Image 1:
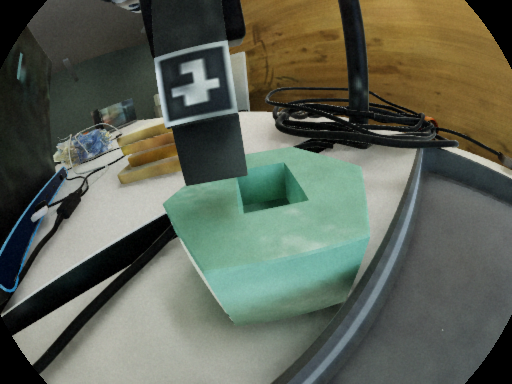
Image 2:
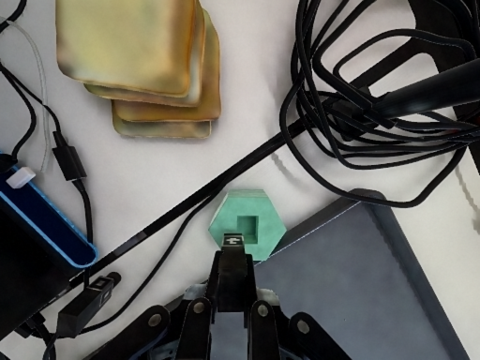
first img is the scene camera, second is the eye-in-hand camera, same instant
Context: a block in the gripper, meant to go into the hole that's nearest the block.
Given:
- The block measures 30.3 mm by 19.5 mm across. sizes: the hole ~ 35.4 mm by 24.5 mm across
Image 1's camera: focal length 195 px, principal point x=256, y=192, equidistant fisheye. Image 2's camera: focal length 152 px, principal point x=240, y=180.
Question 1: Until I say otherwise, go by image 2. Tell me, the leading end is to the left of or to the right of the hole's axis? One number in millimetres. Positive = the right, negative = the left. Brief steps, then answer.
Leading end at x=232, y=242, hole at x=247, y=230
Gap along the axis ≈ 12.1 mm
Pushed straight in, it lands at x=233, y=236
Its miss has a component of 14.5 px to the left
Scale that way ≈ 0.86 px/mm
Offset = 14.5 / 0.86 = 16.9 mm
Answer: -16.9

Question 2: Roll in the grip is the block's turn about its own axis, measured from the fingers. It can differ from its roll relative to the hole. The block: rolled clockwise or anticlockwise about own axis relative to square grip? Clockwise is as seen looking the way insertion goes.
anticlockwise

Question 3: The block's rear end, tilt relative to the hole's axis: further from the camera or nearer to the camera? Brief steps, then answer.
Leading end at x=232, y=242
50 mm back along its center line: x=232, y=273
If it were straight, that would be at x=231, y=279
The difference has a component of 6.3 px nearer to the camera
At about 1.15 px/mm, that's 6.3 / 1.15 = 5.5 mm
Its rear end leans asin(5.5 / 50) = 6° that way, so its leading end points further from the camera
Answer: nearer

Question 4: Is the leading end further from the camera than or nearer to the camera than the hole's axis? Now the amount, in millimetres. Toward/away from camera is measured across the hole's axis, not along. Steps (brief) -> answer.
Image 2: leading end at x=232, y=242, hole at x=247, y=230
Image 1: leading end at x=218, y=171, hole at x=266, y=183
Let g be the gap along the axis, d the offset away from image 2's camera, and s the offset to the right in image 2
s ≈ -16.8 mm
In image 2 it looks 10.1 mm out along the axis: 0.48 g + 0.88 d + 0.08 s = 10.1
In image 1 it looks 6.3 mm out along the axis: 0.88 g - 0.47 d + 0.07 s = 6.3
Solving: g = 12.0 mm, d = 6.5 mm
Answer: further, 6.5 mm

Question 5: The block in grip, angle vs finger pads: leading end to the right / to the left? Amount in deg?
left, 2°
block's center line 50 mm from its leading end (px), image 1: x=195, y=30
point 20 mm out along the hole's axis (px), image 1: x=259, y=135
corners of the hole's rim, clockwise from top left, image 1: x=235, y=171, x=284, y=162, x=309, y=200, x=238, y=214
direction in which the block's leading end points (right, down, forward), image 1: [0.13, 0.90, 0.41]
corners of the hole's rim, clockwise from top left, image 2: x=237, y=215, x=258, y=215, x=257, y=244, x=236, y=244
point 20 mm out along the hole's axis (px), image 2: x=248, y=239
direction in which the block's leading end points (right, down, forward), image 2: [-0.04, -0.06, 1.00]
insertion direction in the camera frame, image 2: [-0.02, -0.17, 0.98]
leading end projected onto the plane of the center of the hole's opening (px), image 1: x=226, y=200

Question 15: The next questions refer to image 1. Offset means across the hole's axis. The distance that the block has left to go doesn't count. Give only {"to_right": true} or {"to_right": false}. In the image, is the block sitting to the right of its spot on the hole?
{"to_right": false}

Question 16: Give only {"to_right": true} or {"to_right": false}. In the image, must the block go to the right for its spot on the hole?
{"to_right": true}

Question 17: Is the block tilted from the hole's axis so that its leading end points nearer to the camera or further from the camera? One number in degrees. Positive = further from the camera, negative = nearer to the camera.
-6
